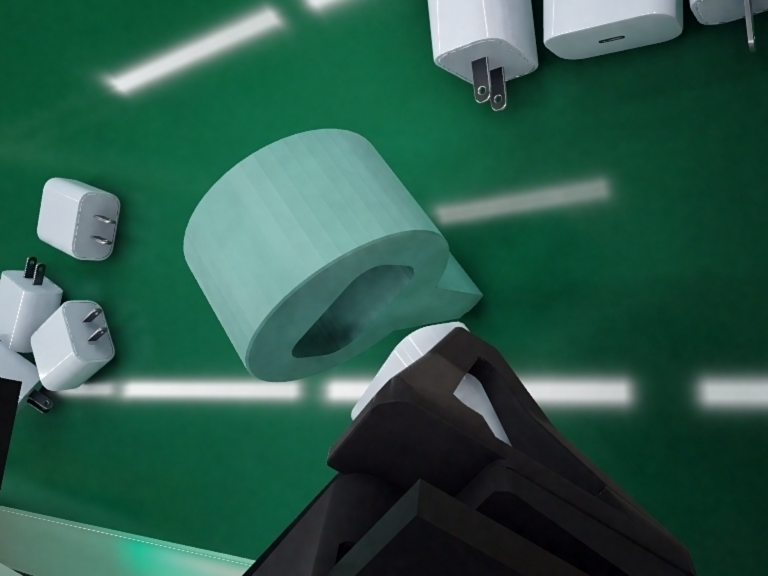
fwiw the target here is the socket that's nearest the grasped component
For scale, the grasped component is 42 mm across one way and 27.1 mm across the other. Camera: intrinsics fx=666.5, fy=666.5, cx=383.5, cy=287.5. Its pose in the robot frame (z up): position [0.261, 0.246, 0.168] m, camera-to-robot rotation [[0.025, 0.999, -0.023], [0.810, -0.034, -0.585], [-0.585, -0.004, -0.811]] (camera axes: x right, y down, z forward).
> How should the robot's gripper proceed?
Tilt the grasped component's tail end 6° further from the camera, pivoting on its leading end. Twist it 11° clockwise, as seen from its tail end. Move the grasped component 3.4 mm to the left. Then push it straight in.
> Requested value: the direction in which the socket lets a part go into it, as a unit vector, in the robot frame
[-0.78, -0.63, 0.00]
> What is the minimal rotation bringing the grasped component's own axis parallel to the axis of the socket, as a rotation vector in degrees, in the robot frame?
[-3, 4, -4]
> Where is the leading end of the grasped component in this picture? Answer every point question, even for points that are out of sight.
(405, 370)
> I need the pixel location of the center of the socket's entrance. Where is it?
(353, 312)
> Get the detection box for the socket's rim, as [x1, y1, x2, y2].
[292, 264, 414, 357]
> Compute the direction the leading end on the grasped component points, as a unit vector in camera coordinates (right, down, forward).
[-0.52, -0.70, 0.48]
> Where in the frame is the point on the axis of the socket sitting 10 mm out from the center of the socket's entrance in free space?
(370, 338)
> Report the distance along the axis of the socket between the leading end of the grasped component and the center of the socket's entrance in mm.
24.6 mm
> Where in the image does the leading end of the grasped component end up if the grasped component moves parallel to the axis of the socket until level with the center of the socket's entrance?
(362, 306)
